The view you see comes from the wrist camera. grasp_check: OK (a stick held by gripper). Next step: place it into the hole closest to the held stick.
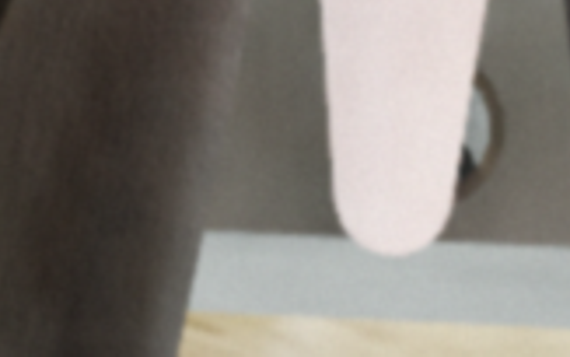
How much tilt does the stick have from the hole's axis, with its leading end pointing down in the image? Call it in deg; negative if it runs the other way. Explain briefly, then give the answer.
Leading end at (393, 201)
30 mm back along its center line: (398, 98)
If it were straight, that would be at (396, 97)
The difference has a component of 1.2 px down in the image
At about 16.99 px/mm, that's 1.2 / 16.99 = 0.1 mm
Its rear end leans asin(0.1 / 30) = 0° that way
Answer: 0
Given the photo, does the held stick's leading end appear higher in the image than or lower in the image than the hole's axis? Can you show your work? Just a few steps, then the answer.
Leading end at (393, 201), hole at (421, 126)
Gap along the axis ≈ 7.2 mm
Pushed straight in, it lands at (392, 221)
Its miss has a component of 94.8 px down in the image
Scale that way ≈ 13.96 px/mm
Offset = 94.8 / 13.96 = 6.8 mm
Answer: lower
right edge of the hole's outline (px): (490, 125)
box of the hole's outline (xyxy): [354, 60, 488, 193]
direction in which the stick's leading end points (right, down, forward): [0.03, 0.39, 0.92]
